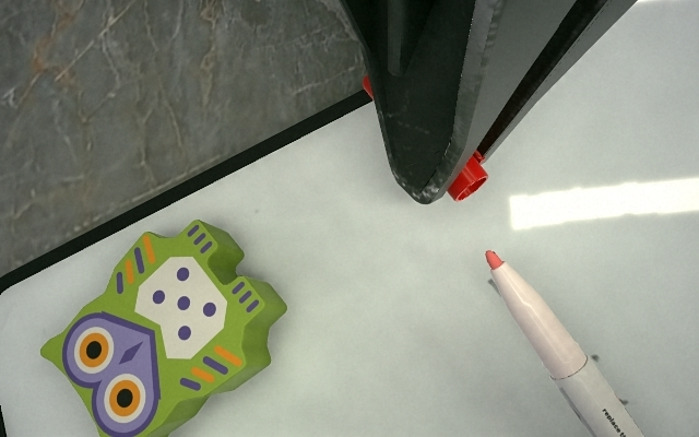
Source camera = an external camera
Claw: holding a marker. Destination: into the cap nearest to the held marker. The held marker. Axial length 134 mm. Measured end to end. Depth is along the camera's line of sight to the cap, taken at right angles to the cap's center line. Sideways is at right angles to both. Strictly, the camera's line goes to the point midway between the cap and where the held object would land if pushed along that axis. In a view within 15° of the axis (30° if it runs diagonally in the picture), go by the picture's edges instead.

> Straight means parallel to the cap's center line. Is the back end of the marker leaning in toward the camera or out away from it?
away
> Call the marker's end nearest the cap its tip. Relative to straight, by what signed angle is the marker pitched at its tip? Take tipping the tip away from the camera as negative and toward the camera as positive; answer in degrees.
+16°
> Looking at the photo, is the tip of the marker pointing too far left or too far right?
It's pointing too far right.
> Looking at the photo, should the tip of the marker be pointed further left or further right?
It should be pointed further left.
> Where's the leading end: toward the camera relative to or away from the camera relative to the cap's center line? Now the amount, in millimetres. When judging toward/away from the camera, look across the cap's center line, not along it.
7.1 mm toward
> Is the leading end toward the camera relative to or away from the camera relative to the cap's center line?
toward
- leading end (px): (487, 250)
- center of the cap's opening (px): (472, 188)
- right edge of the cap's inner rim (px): (486, 177)
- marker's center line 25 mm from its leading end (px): (549, 338)
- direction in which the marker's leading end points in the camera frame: [-0.58, -0.82, 0.01]
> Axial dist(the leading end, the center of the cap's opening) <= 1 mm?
no
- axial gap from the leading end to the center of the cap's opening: 15.3 mm
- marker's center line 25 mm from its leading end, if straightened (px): (558, 342)
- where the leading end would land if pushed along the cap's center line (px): (447, 200)
